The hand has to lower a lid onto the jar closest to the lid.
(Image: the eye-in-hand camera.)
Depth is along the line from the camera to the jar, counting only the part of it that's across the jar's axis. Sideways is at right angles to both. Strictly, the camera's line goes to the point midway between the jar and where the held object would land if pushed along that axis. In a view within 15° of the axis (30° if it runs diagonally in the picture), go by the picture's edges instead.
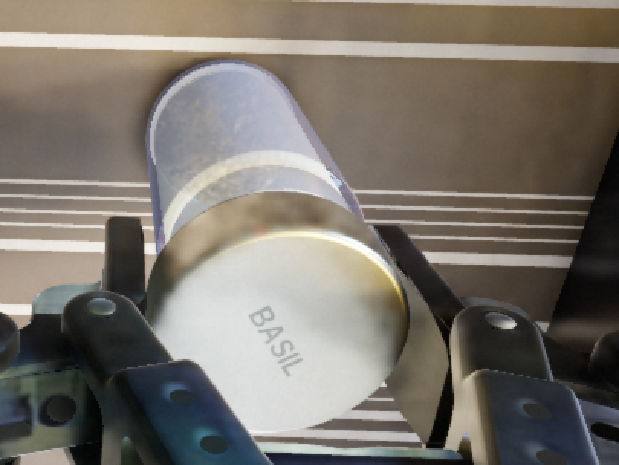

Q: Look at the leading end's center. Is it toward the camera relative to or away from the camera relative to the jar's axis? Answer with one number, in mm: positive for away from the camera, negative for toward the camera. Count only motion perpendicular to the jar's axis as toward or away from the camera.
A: -2.9

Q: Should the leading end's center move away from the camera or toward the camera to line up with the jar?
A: away

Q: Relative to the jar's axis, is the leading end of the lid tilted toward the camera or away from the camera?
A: toward

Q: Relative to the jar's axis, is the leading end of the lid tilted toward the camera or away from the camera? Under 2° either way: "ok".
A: toward

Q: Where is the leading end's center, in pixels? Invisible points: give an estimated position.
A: [265, 296]

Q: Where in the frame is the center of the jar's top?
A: [261, 253]

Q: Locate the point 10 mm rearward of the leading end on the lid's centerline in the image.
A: [274, 328]

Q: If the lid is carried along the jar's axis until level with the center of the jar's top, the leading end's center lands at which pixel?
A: [248, 244]

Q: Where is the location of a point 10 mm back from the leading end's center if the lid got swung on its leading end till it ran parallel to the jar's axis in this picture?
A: [274, 325]
